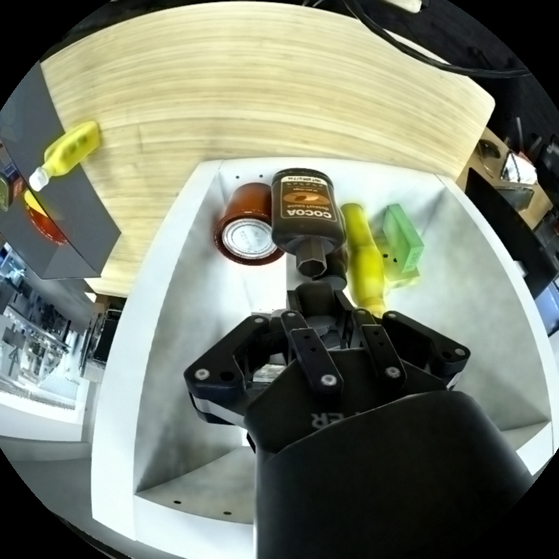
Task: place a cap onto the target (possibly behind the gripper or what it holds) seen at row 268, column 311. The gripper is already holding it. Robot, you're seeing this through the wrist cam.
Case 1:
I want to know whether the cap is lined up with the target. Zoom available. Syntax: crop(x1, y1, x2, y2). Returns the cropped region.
crop(270, 210, 390, 330)
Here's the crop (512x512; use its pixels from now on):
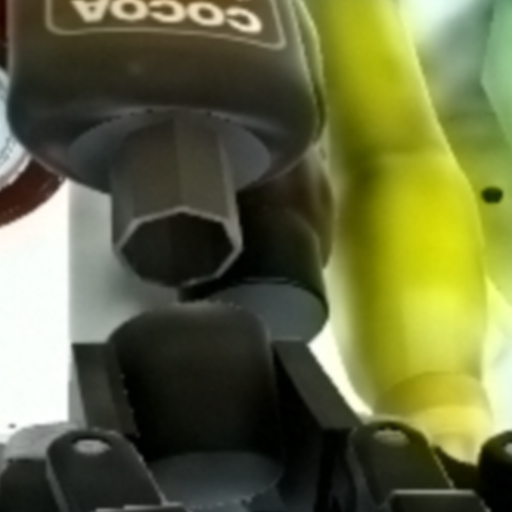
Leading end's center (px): [186, 344]
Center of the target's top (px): [177, 250]
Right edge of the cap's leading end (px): [270, 335]
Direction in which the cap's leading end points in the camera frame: [-0.02, -0.85, 0.52]
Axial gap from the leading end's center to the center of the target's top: 21.4 mm
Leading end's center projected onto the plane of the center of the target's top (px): [178, 250]
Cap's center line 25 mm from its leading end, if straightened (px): [195, 470]
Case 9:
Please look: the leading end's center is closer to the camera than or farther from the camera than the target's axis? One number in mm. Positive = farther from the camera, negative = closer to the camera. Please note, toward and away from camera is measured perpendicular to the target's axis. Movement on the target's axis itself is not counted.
0.0
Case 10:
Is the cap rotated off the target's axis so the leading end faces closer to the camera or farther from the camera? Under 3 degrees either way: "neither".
Closer
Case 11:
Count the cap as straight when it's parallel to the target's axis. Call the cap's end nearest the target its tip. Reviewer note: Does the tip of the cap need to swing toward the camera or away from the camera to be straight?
The tip needs to swing 4° away from the camera.
